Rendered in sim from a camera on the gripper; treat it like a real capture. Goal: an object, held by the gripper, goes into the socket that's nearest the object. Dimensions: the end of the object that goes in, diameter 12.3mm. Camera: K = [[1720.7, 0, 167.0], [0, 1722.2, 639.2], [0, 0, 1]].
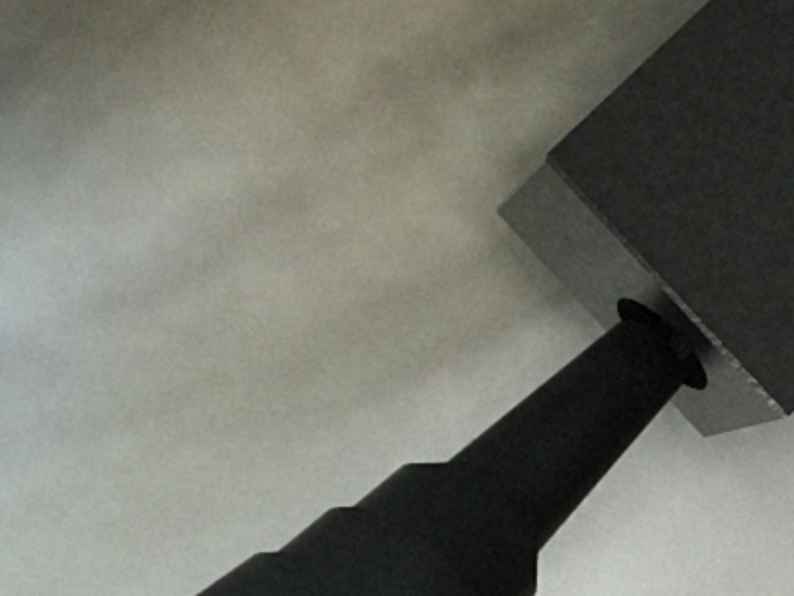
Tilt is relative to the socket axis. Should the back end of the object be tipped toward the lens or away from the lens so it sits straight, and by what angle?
Away from the lens, 12°
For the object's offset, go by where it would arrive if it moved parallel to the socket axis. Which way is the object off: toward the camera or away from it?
Away from the camera, 1.9 mm.
